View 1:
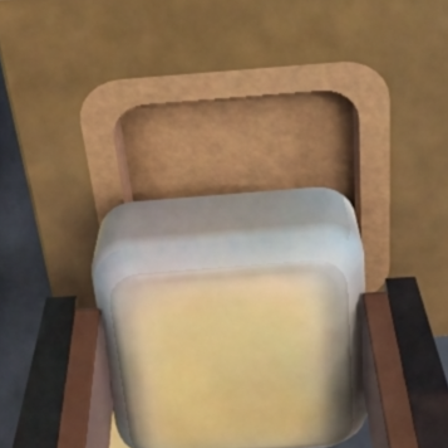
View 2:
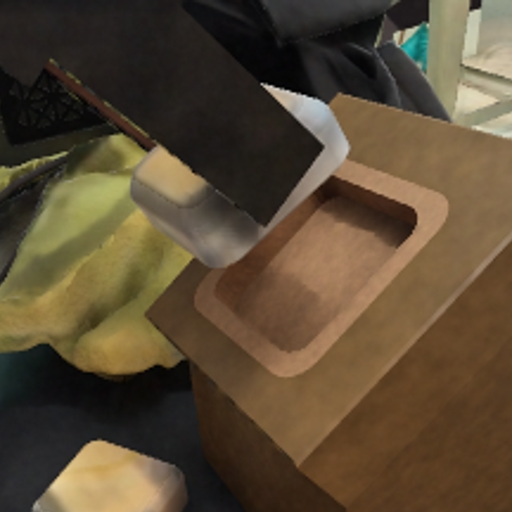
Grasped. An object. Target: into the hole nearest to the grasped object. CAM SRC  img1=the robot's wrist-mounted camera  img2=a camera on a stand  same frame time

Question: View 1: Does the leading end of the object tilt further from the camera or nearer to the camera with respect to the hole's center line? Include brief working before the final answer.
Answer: If it were straight, the object would be seen about 44° from end-on
It's seen about 37° from end-on
Its tail end leans 44 - 37 = 7° nearer to the camera, so its leading end points further from the camera
=> further
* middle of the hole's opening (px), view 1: (242, 198)
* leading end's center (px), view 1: (233, 297)
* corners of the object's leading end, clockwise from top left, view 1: (95, 199), (352, 180), (360, 388), (126, 403)
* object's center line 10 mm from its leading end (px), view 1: (234, 347)
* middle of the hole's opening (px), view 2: (306, 257)
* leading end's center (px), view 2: (245, 190)
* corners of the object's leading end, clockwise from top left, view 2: (147, 223), (264, 114), (362, 149), (222, 279)
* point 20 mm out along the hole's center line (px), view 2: (253, 198)
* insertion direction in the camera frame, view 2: [0.65, 0.49, 0.58]
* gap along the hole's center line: 21.8 mm
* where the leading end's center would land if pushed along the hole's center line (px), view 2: (302, 254)
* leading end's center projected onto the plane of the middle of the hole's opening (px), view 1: (231, 198)
